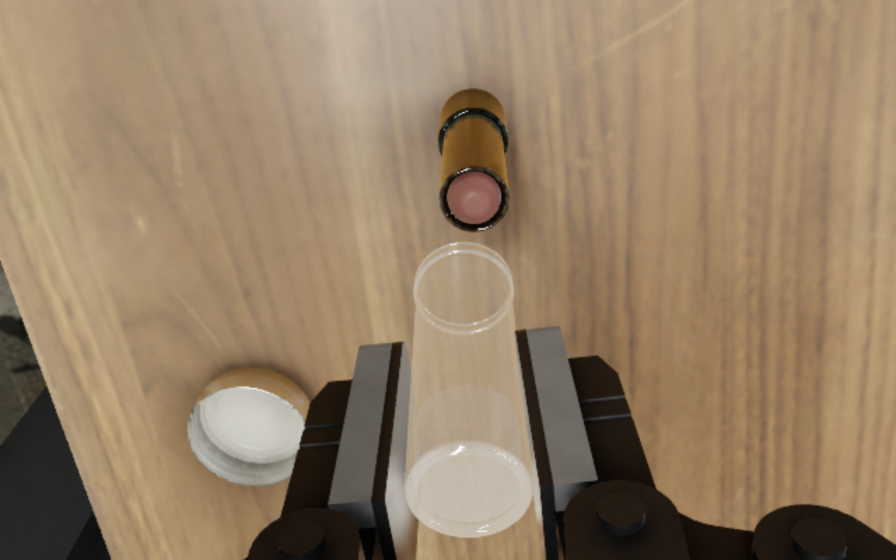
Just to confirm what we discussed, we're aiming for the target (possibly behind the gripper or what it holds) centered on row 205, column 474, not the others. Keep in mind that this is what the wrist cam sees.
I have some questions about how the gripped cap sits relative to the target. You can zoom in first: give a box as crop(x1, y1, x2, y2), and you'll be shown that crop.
crop(340, 130, 620, 410)
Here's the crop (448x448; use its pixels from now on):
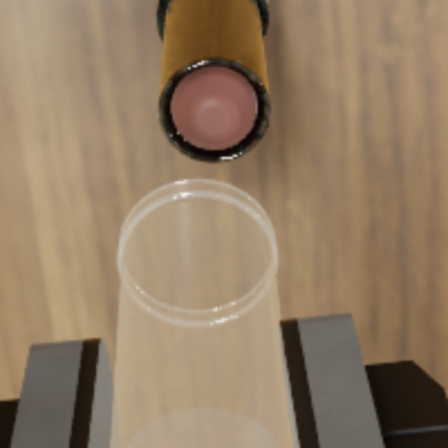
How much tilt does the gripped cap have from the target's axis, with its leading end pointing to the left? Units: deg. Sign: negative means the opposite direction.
1
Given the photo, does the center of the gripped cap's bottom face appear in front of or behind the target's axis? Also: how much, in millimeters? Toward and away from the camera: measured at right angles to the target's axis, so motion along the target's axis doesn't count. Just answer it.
4 mm behind
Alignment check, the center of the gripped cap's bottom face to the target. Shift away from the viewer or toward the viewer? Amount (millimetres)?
4 mm toward
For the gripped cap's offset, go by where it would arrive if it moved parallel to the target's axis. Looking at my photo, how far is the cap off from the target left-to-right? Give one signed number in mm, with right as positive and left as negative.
-2 mm
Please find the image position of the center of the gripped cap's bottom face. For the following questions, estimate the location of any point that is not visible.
[197, 246]
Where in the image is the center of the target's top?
[214, 121]
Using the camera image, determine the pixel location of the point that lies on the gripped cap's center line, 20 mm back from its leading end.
[200, 349]
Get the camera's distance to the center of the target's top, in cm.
18.2 cm
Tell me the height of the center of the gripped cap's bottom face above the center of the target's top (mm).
27
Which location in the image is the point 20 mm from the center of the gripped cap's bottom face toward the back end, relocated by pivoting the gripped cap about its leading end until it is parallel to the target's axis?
[196, 336]
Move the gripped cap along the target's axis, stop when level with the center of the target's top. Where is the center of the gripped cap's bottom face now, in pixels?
[198, 151]
